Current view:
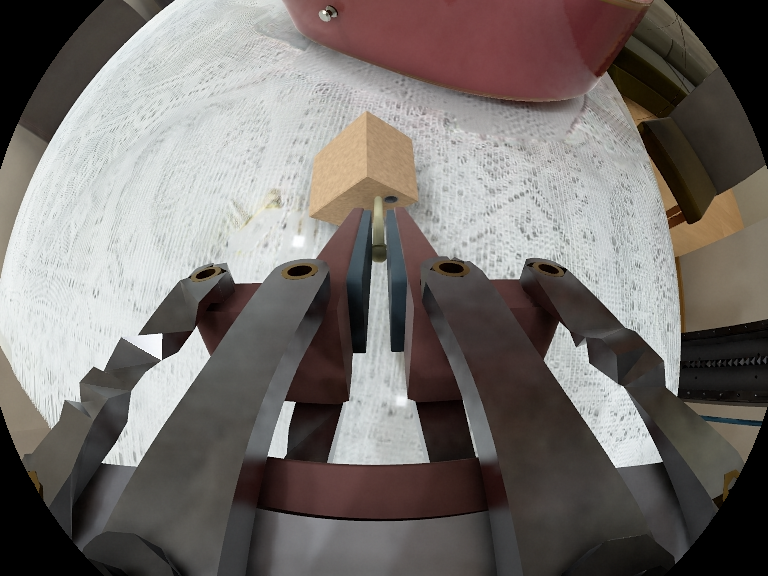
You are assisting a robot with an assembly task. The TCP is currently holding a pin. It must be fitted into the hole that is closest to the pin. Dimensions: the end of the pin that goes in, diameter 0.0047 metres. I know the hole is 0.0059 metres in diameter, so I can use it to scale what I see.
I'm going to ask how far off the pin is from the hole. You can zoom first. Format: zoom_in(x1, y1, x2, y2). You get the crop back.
zoom_in(320, 160, 420, 260)
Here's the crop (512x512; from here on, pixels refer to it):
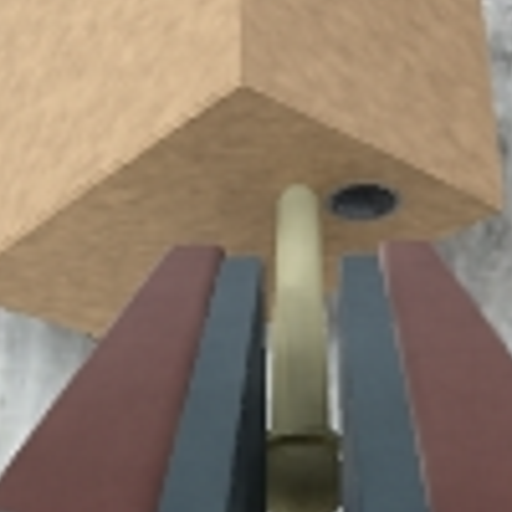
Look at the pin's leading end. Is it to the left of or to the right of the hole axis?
left
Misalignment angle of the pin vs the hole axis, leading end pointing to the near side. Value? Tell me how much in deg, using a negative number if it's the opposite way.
-1.0
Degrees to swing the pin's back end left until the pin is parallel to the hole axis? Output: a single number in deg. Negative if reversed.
-1.1
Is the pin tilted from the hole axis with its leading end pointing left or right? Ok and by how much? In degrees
right, 1.1 deg
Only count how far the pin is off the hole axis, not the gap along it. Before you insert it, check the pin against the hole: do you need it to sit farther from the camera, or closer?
Farther
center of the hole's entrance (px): (363, 202)
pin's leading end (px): (298, 192)
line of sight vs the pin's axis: 58.8 deg
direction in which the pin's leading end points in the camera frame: [-0.02, -0.98, 0.22]
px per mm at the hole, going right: 11.4
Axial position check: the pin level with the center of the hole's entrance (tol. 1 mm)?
yes
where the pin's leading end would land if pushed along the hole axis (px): (298, 189)
